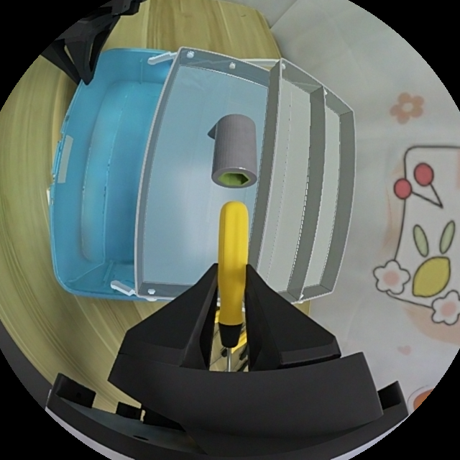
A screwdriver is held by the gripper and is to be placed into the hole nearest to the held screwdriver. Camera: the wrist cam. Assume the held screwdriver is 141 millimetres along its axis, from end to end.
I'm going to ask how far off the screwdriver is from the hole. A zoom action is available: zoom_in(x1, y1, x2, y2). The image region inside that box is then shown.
zoom_in(180, 130, 340, 290)
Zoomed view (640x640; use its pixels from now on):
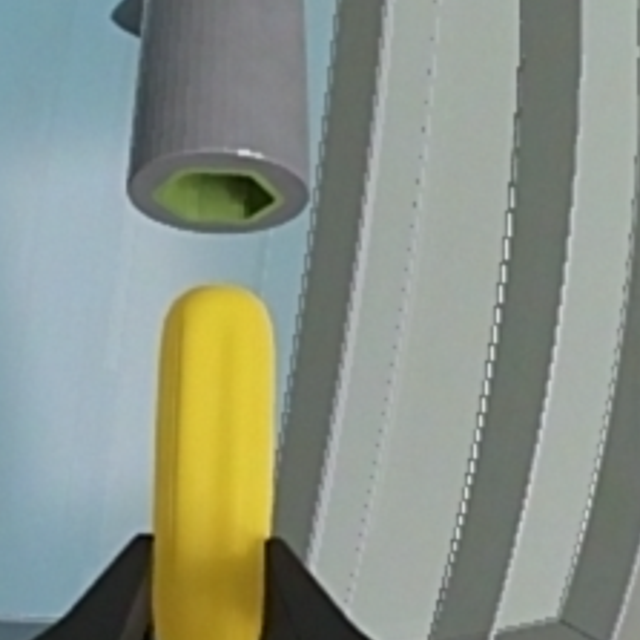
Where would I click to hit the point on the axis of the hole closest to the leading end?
[214, 293]
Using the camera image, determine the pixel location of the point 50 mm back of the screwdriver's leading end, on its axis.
[208, 603]
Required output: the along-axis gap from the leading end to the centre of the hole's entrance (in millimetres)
17.7 mm
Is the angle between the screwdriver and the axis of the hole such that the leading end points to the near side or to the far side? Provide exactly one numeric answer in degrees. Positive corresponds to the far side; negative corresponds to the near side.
-2
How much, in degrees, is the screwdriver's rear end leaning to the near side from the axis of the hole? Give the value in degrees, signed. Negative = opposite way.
-2
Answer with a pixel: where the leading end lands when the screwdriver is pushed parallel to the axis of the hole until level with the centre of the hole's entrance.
[221, 193]
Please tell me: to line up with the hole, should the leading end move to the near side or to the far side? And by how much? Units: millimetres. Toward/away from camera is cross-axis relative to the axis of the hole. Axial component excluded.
far side, 1.7 mm
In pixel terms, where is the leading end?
[218, 290]
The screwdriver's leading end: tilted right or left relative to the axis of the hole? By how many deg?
0°
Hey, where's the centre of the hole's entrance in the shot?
[218, 197]
